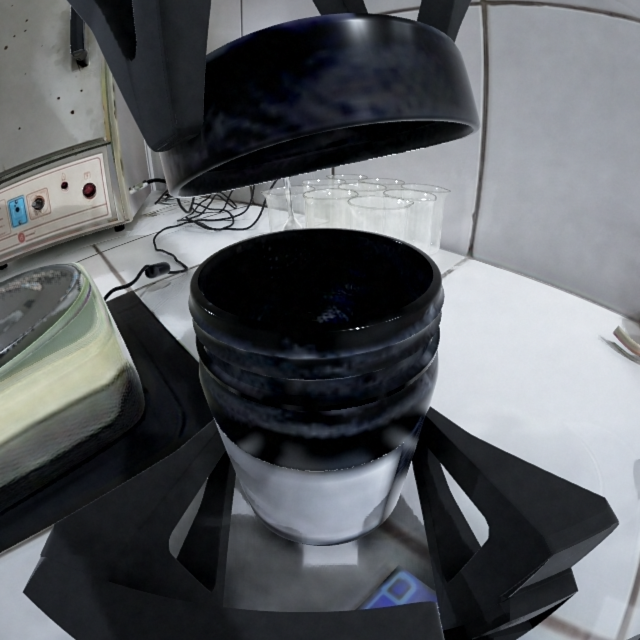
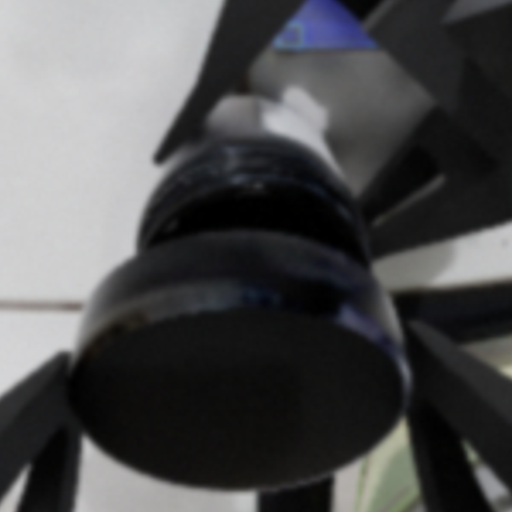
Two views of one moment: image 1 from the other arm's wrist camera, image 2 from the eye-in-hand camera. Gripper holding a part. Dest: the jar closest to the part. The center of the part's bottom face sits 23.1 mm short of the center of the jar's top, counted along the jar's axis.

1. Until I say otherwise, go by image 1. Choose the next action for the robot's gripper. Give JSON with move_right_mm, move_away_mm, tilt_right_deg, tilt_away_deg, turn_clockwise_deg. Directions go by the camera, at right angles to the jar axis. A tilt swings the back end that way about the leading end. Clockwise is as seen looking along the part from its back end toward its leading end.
{"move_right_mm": -3.0, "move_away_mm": -2.0, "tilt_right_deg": 11, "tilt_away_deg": -10, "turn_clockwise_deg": 0}
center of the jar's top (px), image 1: (314, 261)
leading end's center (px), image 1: (324, 158)
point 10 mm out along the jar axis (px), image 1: (312, 219)
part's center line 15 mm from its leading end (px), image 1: (308, 94)
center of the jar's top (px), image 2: (253, 298)
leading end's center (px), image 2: (238, 351)
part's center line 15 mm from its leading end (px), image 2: (240, 411)
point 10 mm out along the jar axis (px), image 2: (254, 320)
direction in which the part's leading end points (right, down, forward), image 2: [-0.01, -0.48, 0.88]
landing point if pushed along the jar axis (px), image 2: (238, 296)
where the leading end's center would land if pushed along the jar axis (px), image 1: (327, 257)
